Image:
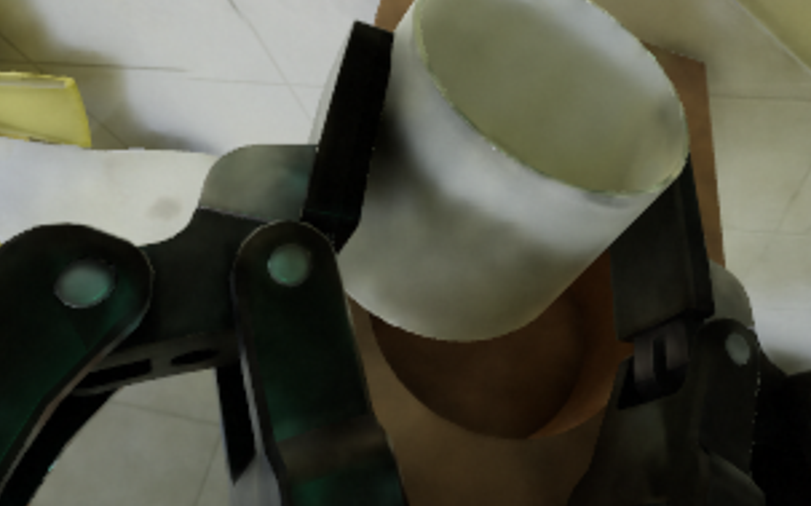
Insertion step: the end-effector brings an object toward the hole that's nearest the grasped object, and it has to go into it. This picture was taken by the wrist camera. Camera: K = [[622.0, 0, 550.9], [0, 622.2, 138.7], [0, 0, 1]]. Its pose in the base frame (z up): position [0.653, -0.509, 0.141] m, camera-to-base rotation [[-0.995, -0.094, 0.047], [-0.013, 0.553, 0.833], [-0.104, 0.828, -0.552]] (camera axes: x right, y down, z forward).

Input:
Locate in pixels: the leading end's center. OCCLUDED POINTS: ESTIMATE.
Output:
[444, 218]
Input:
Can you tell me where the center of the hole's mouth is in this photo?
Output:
[514, 293]
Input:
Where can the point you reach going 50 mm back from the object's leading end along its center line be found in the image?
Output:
[557, 84]
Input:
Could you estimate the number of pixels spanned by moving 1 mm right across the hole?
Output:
4.0
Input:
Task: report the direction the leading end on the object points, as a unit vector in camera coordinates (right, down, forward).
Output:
[-0.50, 0.55, 0.67]
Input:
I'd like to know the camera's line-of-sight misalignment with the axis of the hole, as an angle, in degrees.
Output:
26 degrees
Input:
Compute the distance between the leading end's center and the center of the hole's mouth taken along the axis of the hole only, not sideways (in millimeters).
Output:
6.9 mm
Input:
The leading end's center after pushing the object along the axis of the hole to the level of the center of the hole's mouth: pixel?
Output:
[436, 229]
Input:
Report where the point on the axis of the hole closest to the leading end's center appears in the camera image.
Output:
[525, 284]
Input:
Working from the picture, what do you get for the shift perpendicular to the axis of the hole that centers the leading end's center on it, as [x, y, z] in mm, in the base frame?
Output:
[-19.6, 8.3, 10.3]
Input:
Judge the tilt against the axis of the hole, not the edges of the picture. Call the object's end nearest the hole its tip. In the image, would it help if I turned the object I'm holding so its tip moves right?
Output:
Yes
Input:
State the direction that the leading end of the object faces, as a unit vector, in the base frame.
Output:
[0.48, 0.87, 0.14]
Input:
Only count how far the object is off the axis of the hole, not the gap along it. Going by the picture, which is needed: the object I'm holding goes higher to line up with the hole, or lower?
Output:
lower
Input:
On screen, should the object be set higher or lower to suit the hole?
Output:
lower
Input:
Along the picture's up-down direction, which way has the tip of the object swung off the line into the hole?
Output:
Downward
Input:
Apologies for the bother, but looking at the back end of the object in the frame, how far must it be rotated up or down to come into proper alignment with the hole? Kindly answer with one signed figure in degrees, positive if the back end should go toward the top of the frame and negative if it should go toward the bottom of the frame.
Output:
-7°
